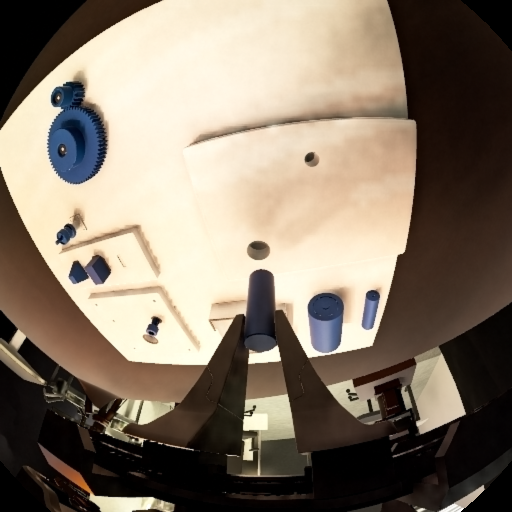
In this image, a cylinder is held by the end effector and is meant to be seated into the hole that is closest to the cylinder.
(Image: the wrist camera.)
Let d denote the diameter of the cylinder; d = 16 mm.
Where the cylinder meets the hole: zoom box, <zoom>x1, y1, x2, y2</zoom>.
<zoom>190, 180, 340, 330</zoom>
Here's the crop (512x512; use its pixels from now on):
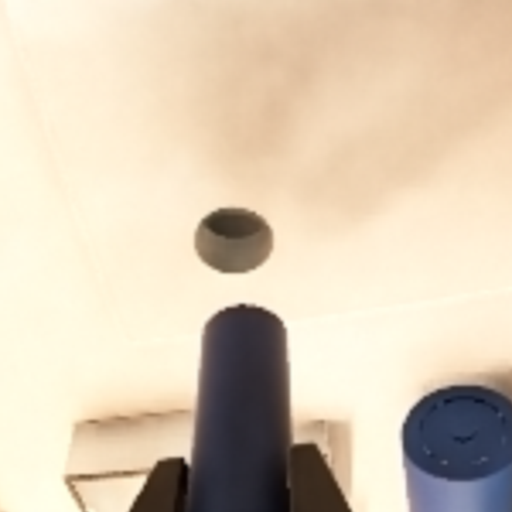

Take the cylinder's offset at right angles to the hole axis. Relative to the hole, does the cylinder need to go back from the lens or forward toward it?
Forward toward the lens, 3 mm.

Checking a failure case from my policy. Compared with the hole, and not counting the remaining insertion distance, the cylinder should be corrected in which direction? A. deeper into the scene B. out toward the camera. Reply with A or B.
B

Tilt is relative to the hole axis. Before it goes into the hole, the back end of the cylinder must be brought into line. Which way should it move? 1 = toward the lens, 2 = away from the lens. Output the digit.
2

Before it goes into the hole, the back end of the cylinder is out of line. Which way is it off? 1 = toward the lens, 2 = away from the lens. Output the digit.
1

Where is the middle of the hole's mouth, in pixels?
[233, 241]

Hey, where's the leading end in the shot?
[244, 337]

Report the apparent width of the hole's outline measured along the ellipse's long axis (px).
80 px

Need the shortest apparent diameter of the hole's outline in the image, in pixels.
66 px

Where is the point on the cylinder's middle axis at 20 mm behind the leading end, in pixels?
[243, 413]

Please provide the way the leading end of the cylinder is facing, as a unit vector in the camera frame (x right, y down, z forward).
[0.03, -0.55, 0.83]

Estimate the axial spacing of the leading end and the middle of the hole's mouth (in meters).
0.026 m

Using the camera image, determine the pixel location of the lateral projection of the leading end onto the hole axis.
[231, 322]

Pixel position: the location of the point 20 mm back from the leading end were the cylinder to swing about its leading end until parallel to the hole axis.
[244, 416]

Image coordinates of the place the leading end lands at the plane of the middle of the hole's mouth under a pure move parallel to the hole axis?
[245, 255]
